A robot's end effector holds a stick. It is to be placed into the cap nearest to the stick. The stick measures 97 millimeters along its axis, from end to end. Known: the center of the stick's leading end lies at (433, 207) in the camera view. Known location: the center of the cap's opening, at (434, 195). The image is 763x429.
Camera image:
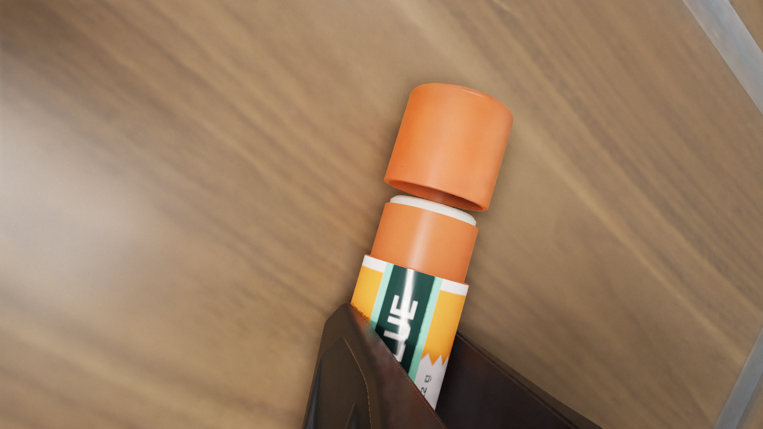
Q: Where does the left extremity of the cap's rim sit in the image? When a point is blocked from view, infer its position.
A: (387, 182)

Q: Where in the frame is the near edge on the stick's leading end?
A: (435, 201)

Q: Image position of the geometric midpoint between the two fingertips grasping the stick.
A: (387, 321)

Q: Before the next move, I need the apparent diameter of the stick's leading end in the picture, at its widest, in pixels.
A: 88 px

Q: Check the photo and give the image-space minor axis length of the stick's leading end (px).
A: 11 px

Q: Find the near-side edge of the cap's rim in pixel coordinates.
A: (436, 189)

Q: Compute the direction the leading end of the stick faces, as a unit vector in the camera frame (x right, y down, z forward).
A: [0.28, -0.96, 0.08]

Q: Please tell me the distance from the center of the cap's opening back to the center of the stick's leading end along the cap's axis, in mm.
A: 2.7 mm

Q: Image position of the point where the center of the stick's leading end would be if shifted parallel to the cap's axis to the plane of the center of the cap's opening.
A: (436, 197)

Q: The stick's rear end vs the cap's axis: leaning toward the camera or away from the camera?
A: toward

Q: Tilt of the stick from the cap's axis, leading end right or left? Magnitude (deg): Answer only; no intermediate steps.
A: left, 1°

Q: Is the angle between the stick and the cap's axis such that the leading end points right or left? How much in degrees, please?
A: left, 1°
